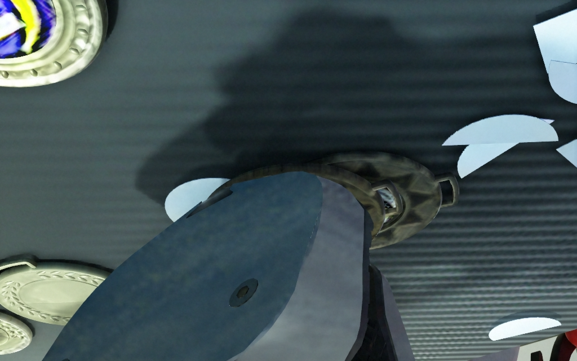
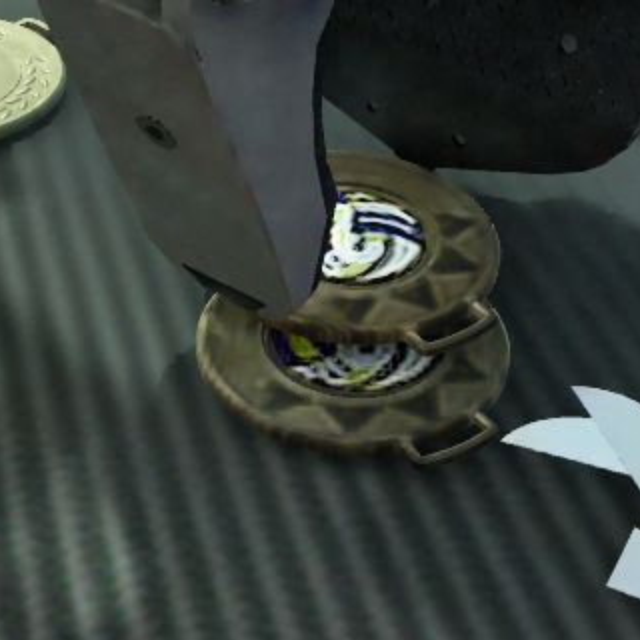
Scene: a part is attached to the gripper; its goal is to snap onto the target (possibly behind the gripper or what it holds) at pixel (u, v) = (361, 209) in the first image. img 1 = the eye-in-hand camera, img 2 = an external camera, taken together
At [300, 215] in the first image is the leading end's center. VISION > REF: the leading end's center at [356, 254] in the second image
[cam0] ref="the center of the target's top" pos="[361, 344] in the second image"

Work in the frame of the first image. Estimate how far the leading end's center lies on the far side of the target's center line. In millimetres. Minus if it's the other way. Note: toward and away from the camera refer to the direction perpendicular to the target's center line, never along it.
-4.5
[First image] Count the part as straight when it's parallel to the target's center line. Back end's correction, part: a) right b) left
b
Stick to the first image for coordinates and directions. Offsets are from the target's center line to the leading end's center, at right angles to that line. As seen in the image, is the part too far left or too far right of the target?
Too far left
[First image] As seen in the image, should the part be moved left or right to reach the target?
Right
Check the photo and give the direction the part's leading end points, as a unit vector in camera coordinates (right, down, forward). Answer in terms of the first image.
[-0.06, -0.81, 0.59]
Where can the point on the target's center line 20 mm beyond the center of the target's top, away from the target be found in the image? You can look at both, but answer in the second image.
[372, 201]
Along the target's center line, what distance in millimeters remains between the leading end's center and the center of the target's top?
3.2 mm
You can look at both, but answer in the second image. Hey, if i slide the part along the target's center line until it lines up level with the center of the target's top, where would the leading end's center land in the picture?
[355, 275]
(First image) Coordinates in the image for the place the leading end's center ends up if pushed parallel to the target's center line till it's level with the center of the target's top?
[300, 202]
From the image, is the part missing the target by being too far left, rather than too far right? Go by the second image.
Yes
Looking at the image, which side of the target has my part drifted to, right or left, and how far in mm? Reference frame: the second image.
Left, 1.4 mm
